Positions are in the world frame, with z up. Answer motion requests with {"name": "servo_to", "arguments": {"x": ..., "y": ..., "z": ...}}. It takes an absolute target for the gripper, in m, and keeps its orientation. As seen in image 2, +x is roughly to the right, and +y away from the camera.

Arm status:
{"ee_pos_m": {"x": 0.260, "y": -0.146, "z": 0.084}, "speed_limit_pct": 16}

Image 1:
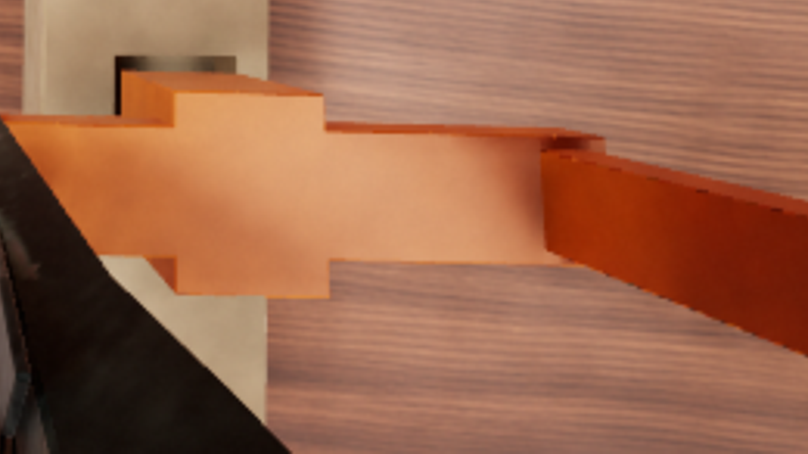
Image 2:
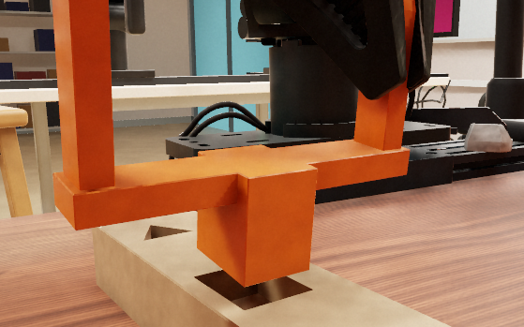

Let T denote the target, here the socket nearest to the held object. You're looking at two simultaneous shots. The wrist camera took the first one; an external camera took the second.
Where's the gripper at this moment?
{"x": 0.260, "y": -0.146, "z": 0.084}
